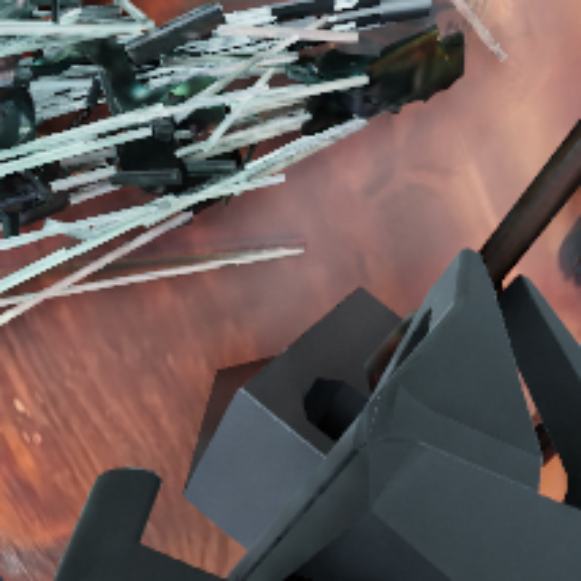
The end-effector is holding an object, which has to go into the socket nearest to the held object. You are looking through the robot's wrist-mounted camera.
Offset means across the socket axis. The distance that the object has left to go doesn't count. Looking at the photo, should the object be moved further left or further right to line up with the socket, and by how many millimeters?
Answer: Further left, 7.5 mm
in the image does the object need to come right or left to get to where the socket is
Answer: left
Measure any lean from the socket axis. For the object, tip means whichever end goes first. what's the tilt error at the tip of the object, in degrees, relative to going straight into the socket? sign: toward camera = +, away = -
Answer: -6°
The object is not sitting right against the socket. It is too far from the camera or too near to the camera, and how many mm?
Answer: Too near to the camera, by 3.8 mm.
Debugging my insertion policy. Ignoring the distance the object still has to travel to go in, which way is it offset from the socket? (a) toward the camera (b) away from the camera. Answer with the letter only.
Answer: a
